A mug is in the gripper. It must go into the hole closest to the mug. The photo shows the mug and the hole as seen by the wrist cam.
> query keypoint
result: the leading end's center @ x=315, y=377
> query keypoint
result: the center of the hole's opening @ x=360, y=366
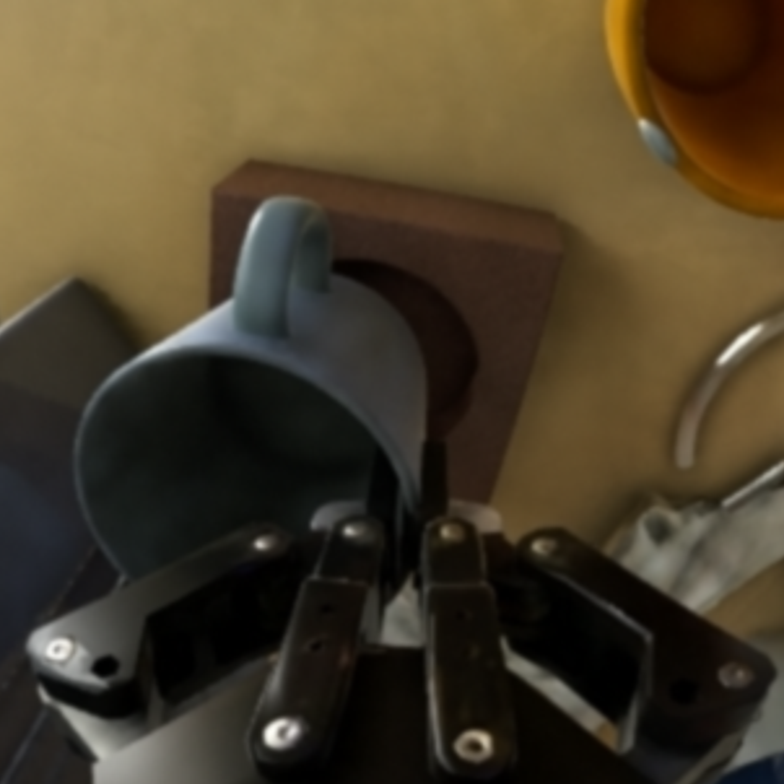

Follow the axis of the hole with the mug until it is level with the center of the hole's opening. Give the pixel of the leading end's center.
x=323, y=360

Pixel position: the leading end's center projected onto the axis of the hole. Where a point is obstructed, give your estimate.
x=354, y=383

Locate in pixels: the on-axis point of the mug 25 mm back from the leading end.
x=298, y=407

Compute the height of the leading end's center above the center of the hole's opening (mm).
11.7

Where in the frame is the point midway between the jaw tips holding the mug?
x=411, y=471

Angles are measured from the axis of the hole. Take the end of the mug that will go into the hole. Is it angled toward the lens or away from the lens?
Away from the lens

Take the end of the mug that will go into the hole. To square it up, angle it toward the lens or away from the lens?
Toward the lens

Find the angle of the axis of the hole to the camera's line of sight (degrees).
34

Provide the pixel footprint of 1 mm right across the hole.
2.7

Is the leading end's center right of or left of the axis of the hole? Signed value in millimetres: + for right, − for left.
-13.6

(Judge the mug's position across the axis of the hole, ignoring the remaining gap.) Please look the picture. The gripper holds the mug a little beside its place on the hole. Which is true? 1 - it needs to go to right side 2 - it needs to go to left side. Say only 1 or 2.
1
